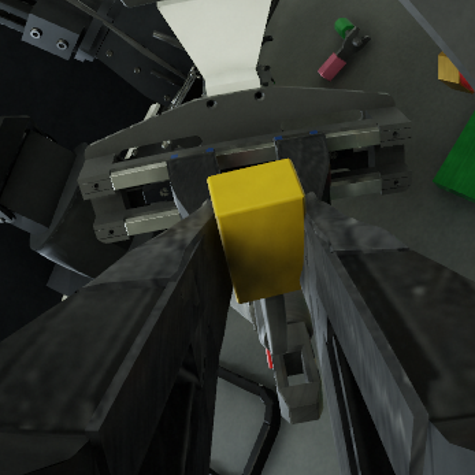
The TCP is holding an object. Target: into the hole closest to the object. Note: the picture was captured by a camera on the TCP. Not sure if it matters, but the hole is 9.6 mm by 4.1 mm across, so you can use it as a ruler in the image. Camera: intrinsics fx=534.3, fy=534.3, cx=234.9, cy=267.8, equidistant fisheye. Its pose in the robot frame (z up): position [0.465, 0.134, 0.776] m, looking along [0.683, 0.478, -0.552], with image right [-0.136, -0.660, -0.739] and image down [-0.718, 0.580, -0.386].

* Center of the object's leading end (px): [278, 346]
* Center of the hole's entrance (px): [294, 365]
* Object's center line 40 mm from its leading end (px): [260, 222]
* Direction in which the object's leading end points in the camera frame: [0.13, 0.57, 0.81]
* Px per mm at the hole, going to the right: 4.8
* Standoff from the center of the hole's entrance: 3.5 mm
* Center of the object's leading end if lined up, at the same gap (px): [293, 353]
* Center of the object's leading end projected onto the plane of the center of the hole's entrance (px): [280, 358]
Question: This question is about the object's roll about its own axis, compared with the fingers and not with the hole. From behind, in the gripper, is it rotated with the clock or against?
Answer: against
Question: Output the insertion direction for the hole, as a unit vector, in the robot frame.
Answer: [-0.22, 0.63, -0.74]
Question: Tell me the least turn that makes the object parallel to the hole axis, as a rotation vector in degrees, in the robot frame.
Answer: [1, 15, 13]
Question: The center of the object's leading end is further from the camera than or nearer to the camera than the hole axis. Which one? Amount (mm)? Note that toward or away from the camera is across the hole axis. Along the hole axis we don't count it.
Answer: Further, 2.6 mm
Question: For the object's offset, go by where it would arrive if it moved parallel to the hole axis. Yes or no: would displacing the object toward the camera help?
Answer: Yes
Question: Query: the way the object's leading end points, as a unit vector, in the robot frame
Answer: [0.13, 0.63, -0.77]
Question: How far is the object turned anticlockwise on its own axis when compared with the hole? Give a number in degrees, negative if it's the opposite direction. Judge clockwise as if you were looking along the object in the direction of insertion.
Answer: 4
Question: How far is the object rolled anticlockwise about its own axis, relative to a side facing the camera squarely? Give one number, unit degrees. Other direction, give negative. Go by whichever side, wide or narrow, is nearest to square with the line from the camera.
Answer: 6
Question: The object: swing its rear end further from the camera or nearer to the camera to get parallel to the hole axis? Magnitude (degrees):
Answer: Further, 20°
